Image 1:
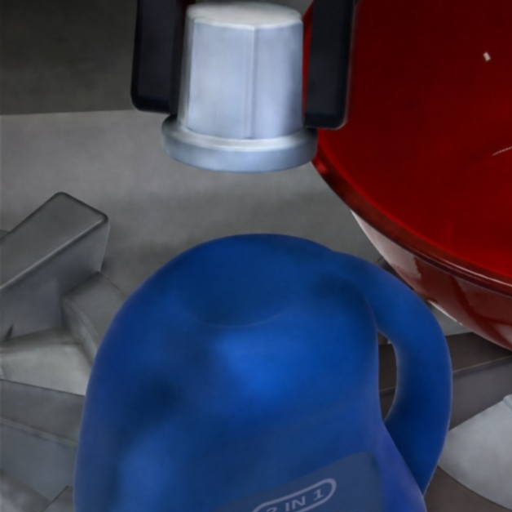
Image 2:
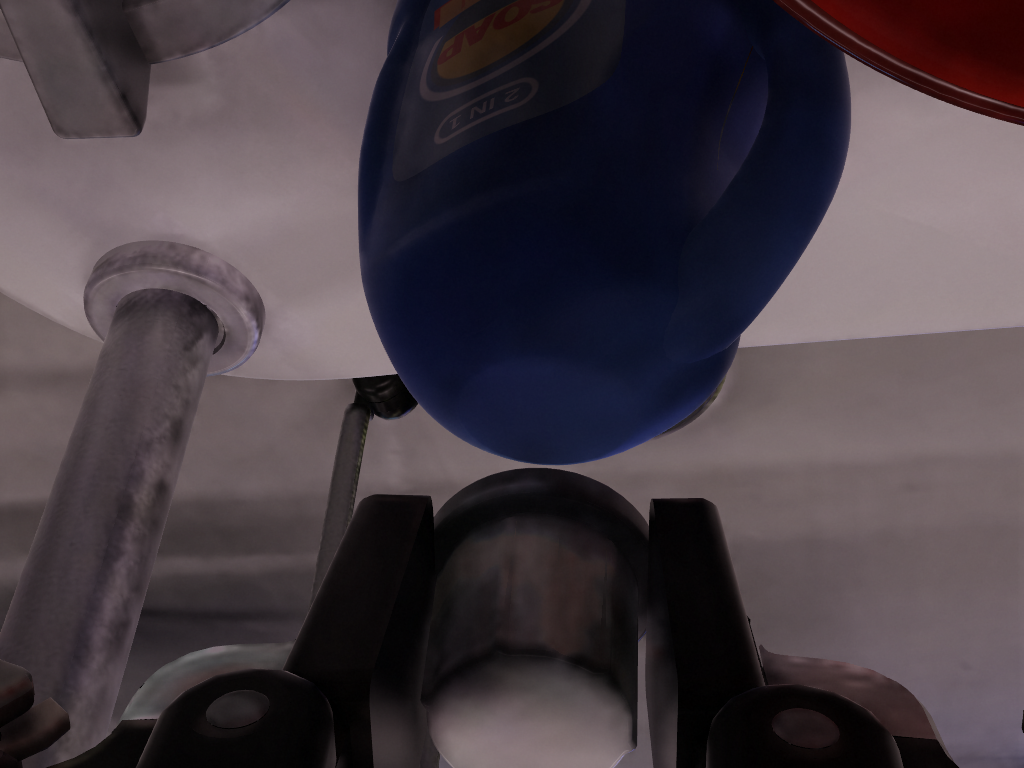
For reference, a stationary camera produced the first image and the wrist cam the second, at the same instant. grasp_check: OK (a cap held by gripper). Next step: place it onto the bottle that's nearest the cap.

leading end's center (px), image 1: [239, 150]
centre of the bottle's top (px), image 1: [238, 280]
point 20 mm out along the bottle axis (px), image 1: [233, 191]
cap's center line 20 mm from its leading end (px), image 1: [243, 34]
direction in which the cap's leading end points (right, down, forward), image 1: [-0.07, 0.94, 0.35]
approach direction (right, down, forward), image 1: [-0.02, 0.75, 0.66]
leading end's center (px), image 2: [540, 563]
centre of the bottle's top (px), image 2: [549, 413]
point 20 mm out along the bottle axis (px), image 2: [539, 551]
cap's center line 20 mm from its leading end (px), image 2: [531, 698]
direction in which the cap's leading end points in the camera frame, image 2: [0.07, -0.50, 0.86]
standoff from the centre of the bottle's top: 24.7 mm
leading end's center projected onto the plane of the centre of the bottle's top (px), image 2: [552, 387]
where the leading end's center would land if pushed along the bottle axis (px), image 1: [245, 260]
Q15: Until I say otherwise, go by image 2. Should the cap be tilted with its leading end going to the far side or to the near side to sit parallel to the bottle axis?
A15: near side
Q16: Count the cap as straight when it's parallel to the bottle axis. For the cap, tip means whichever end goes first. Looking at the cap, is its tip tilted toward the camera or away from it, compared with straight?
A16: away
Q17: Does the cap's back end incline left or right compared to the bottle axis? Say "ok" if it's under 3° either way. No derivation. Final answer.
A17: ok
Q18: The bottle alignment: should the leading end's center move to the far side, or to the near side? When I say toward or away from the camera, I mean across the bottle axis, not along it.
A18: far side
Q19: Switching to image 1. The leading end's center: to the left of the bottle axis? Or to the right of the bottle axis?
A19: right
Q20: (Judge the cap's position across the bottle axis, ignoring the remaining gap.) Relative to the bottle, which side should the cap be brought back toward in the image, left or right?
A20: Left
